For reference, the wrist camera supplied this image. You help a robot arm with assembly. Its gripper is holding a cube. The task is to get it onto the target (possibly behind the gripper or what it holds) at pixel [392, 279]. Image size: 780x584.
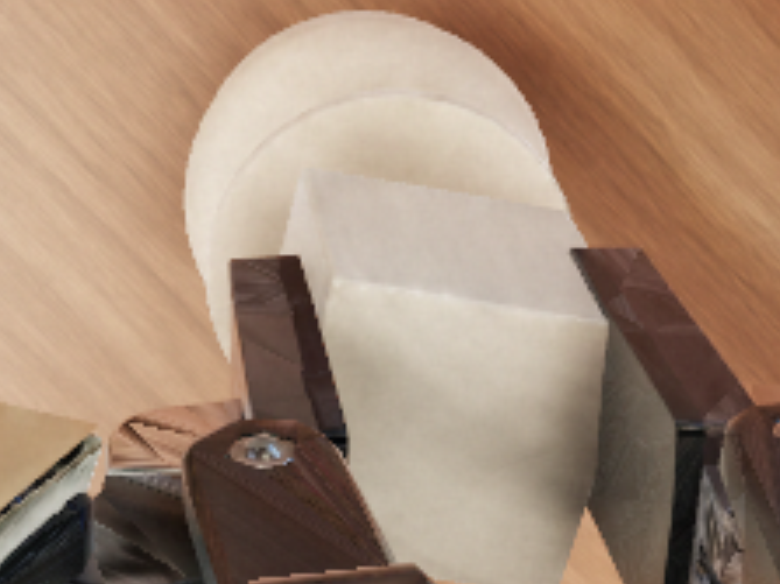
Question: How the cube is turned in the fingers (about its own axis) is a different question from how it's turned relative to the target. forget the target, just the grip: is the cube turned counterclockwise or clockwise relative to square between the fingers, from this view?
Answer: clockwise
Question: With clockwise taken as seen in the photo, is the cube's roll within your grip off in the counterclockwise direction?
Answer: No
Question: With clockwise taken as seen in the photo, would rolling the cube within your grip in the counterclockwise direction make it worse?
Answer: No
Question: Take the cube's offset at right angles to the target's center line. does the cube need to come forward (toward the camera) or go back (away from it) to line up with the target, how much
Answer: forward, 2.0 mm
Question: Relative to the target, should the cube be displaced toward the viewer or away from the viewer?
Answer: Toward the viewer
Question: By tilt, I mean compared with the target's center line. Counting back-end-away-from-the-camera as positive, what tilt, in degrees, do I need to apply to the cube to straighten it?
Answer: -8 degrees
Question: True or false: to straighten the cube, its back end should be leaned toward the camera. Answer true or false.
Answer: true
